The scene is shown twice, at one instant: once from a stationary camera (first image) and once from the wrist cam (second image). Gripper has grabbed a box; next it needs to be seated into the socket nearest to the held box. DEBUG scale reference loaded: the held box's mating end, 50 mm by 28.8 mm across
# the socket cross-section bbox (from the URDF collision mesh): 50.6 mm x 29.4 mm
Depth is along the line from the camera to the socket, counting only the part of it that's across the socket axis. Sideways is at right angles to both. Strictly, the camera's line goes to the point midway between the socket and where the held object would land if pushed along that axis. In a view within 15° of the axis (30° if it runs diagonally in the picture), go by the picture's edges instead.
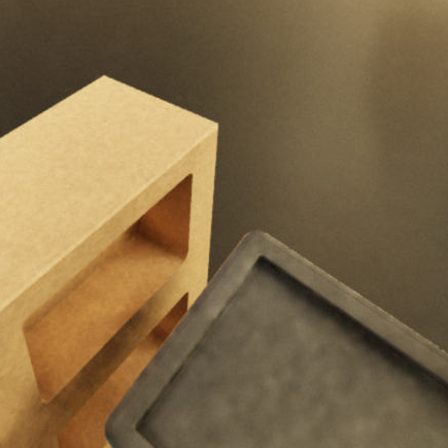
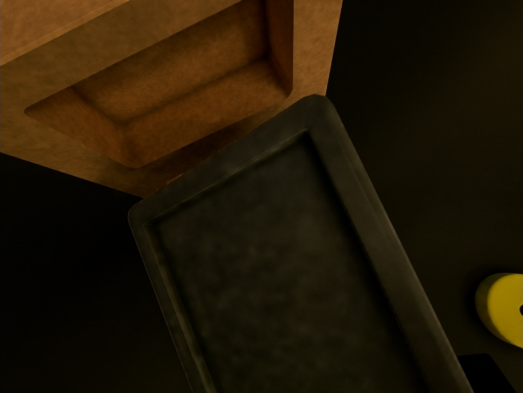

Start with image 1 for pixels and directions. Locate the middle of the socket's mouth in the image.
(121, 283)
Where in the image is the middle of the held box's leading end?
(185, 335)
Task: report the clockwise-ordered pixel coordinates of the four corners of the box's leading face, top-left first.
(251, 224), (249, 268), (124, 438), (94, 431)
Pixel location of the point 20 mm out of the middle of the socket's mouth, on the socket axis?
(198, 336)
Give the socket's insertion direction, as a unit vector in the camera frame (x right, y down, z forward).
[-0.76, -0.38, 0.52]
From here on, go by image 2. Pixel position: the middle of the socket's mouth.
(189, 101)
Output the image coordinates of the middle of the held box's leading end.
(236, 166)
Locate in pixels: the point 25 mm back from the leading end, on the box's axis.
(277, 265)
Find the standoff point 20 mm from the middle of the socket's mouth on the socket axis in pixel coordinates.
(220, 180)
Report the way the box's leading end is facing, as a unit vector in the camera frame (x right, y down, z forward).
[-0.39, -0.91, 0.13]
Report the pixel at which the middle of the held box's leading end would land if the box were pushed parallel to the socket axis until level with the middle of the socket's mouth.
(215, 117)
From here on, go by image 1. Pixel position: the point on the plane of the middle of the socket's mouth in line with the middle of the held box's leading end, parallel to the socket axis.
(133, 299)
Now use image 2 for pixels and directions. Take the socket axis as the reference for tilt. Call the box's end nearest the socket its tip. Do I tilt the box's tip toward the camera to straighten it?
No.
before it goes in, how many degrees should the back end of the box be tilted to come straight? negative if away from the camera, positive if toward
+7°
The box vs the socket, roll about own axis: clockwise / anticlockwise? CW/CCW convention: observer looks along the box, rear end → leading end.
Anticlockwise
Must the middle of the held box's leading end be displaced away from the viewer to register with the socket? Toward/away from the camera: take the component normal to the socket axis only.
No
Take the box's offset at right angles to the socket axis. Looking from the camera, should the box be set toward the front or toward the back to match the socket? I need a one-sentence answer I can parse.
It should be set toward the front.
